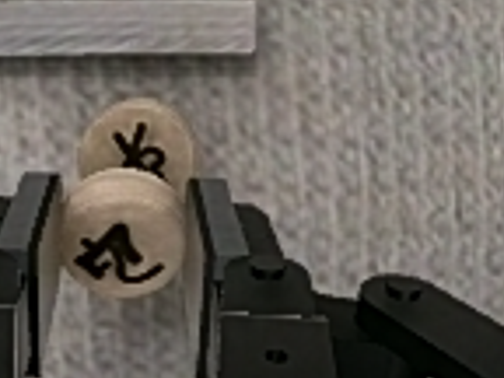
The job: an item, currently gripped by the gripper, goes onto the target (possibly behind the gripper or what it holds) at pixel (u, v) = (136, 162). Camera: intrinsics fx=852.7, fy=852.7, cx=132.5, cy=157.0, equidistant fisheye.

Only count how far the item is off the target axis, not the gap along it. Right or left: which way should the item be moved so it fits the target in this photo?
right
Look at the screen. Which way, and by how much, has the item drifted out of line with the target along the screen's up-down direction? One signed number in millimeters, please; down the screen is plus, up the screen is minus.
+9.8 mm
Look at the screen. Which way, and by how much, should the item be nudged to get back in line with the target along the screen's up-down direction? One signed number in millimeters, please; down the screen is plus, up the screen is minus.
-9.8 mm
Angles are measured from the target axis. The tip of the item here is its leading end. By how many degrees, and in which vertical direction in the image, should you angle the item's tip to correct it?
28° down
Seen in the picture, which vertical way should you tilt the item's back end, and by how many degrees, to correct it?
Up, 28°
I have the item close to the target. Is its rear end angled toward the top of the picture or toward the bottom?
Bottom
